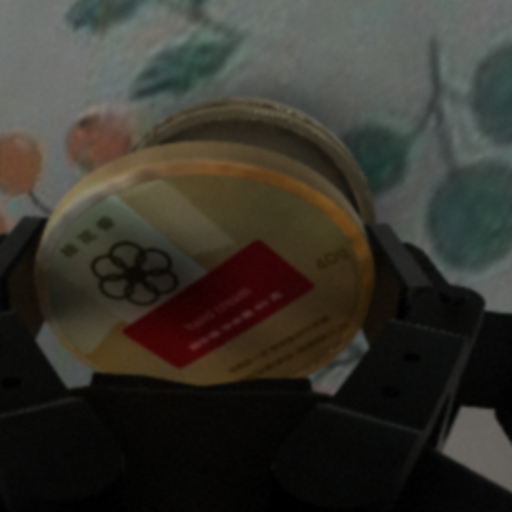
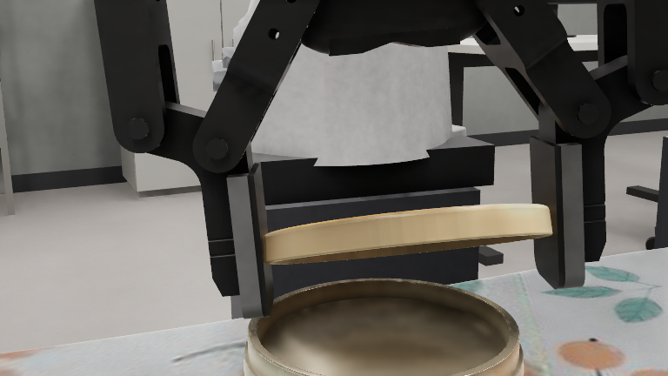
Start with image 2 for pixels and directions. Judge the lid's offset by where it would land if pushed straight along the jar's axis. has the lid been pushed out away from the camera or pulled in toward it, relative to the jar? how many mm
pushed out away from the camera, 1.3 mm
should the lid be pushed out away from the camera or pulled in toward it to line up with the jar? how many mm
pulled in toward the camera, 1.3 mm
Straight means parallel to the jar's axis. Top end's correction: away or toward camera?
toward
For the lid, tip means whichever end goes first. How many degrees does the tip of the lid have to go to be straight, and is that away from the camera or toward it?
19°, away from the camera
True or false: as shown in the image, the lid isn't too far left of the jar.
True
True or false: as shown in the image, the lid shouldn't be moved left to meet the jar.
False
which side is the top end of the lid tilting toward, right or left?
left
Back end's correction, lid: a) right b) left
a
